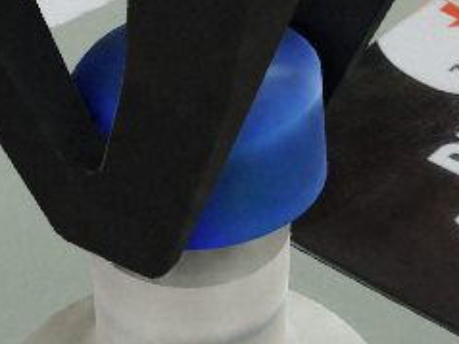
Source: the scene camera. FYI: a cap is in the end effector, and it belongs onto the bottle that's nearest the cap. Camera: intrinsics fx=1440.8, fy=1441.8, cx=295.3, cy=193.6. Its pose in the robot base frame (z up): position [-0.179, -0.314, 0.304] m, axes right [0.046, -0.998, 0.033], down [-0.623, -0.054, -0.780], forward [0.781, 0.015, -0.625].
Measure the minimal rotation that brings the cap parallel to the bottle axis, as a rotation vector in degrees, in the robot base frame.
[6, -2, 0]
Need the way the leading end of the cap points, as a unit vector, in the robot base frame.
[-0.04, -0.10, -0.99]
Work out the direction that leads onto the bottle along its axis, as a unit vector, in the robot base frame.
[0.00, 0.00, -1.00]
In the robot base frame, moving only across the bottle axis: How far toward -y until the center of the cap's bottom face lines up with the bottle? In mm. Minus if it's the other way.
-2.0
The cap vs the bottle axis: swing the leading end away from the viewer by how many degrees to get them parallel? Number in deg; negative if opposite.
3
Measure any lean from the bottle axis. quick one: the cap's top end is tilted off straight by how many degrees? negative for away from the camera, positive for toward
-3°
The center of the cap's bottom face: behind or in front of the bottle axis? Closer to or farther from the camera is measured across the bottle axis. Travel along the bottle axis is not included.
in front
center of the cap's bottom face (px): (205, 174)
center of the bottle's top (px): (190, 220)
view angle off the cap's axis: 55°
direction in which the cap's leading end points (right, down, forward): [0.06, 0.80, 0.59]
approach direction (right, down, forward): [-0.03, 0.78, 0.62]
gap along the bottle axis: 7.9 mm
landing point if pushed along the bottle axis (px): (206, 225)
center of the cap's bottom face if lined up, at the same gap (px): (189, 168)
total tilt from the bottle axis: 6°
